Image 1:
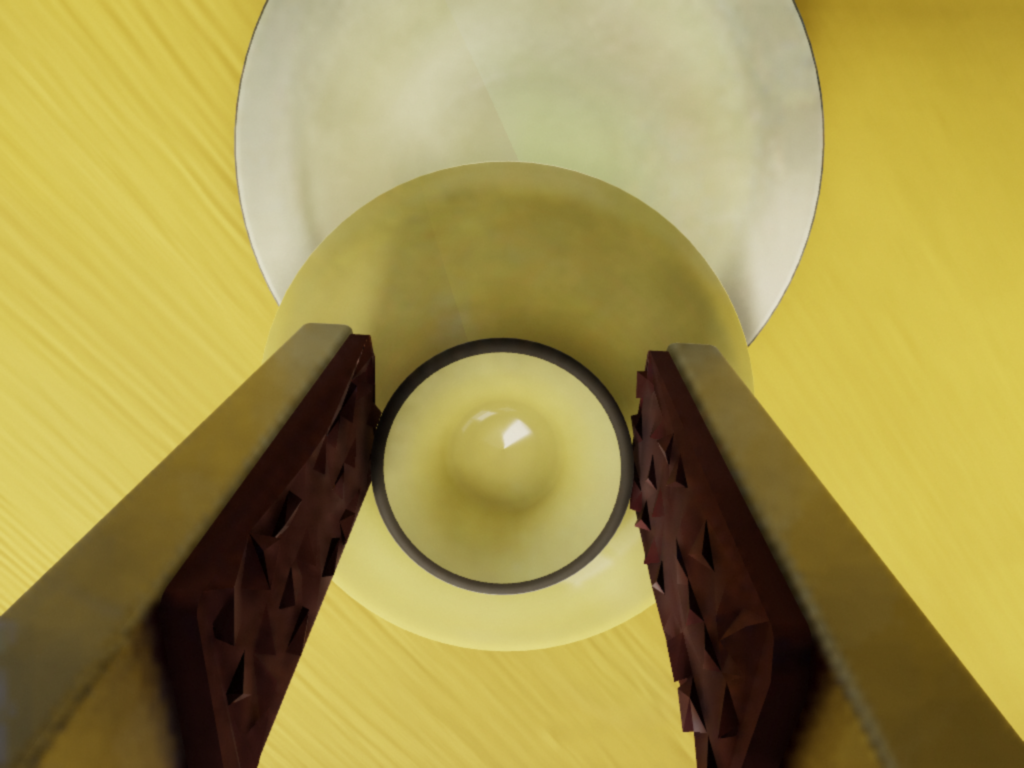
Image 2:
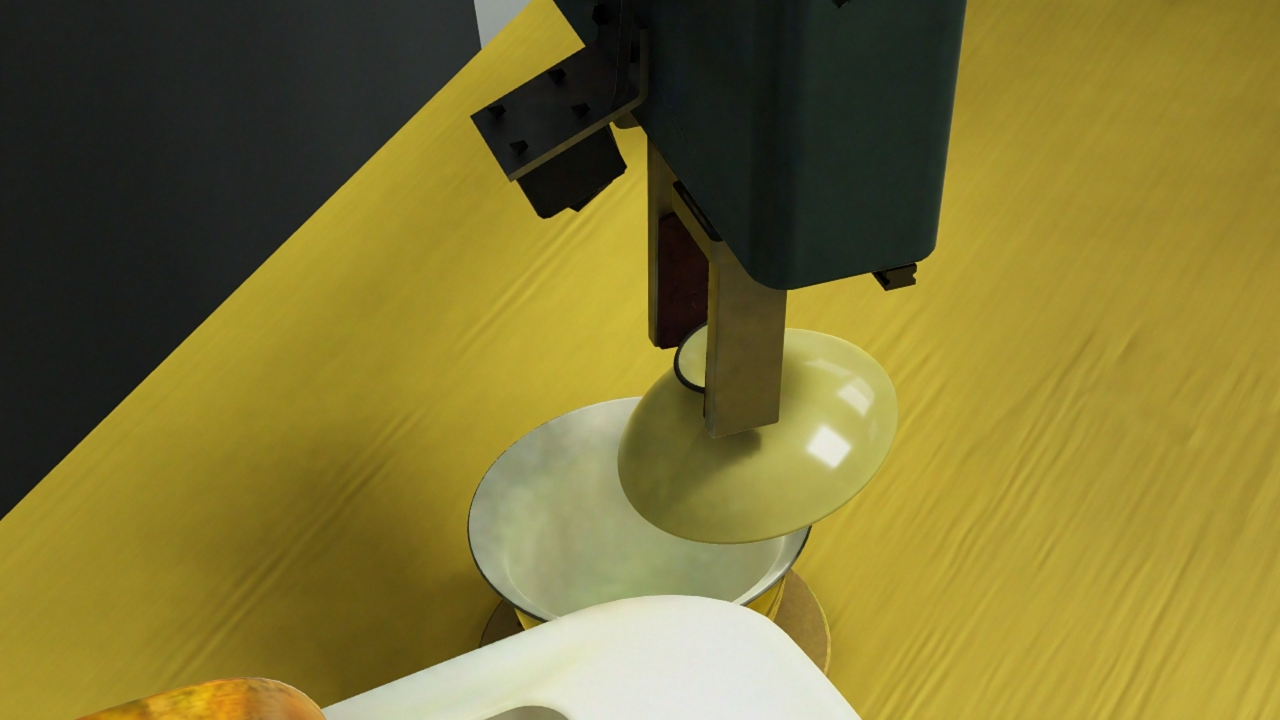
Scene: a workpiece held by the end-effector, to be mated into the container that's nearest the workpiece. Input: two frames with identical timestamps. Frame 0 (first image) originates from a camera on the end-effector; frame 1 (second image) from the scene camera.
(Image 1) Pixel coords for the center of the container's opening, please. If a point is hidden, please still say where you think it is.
(525, 185)
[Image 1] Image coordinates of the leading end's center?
(506, 416)
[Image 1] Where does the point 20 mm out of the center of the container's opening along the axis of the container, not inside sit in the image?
(525, 191)
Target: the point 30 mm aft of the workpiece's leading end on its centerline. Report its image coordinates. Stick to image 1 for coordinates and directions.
(502, 468)
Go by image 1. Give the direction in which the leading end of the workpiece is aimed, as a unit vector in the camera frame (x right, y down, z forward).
[0.00, -0.13, 0.99]
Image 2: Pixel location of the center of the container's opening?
(640, 509)
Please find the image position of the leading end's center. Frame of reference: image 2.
(757, 436)
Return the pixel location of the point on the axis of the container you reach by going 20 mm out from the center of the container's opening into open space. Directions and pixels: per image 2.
(632, 451)
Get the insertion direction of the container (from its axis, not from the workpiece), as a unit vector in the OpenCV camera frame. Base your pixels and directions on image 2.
[0.09, 0.77, 0.63]
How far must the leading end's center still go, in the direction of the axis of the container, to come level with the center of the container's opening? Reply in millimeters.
12.8 mm
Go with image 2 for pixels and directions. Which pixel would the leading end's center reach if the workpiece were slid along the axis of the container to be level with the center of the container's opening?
(760, 472)
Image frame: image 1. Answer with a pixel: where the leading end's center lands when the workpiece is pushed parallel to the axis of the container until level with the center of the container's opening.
(508, 388)
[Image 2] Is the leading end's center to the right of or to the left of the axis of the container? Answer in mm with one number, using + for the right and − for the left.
32.1
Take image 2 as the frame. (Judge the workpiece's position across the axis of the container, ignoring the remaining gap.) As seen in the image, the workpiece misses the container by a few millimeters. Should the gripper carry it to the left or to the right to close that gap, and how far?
To the left, 32.1 mm
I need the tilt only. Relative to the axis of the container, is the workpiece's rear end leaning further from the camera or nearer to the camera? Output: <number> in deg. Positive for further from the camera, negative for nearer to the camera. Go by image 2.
-3.0
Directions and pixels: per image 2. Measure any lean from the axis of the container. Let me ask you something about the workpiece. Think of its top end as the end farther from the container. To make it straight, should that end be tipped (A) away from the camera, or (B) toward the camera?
A
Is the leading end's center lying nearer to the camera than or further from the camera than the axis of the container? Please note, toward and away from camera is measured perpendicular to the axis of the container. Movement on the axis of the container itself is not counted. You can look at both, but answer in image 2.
Further
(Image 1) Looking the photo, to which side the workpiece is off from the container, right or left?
Left
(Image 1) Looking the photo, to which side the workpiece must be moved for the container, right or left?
Right
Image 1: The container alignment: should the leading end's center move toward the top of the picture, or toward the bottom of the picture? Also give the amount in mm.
Up, 33.3 mm
